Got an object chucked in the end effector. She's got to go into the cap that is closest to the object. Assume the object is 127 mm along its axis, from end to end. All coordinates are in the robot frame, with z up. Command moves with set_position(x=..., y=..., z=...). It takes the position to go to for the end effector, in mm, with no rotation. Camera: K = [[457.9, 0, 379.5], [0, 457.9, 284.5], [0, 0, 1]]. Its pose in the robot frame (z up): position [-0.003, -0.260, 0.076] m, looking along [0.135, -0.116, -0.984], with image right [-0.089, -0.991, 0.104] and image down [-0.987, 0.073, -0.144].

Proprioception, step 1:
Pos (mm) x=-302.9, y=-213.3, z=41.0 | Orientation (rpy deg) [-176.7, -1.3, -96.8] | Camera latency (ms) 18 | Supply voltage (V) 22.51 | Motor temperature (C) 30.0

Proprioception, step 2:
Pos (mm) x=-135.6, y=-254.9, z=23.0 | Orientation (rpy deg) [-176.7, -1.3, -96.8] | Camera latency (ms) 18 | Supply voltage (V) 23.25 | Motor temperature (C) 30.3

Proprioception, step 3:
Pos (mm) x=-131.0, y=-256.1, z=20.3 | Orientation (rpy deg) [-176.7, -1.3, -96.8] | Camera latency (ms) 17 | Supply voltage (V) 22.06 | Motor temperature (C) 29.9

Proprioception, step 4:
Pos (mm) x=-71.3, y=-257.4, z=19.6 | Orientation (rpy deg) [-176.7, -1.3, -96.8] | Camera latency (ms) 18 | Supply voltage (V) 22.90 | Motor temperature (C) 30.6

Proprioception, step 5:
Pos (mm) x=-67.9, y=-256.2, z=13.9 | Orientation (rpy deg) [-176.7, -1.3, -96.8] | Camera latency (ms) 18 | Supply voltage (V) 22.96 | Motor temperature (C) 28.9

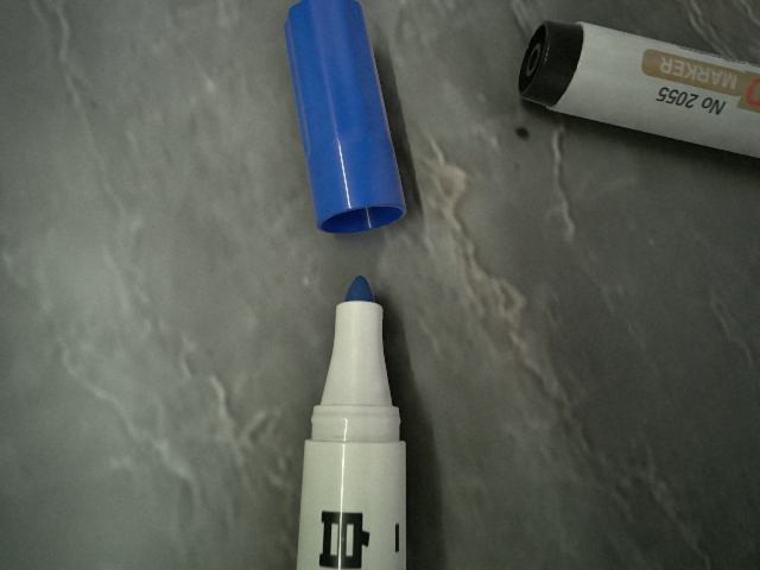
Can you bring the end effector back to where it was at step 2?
set_position(x=-135.6, y=-254.9, z=23.0)
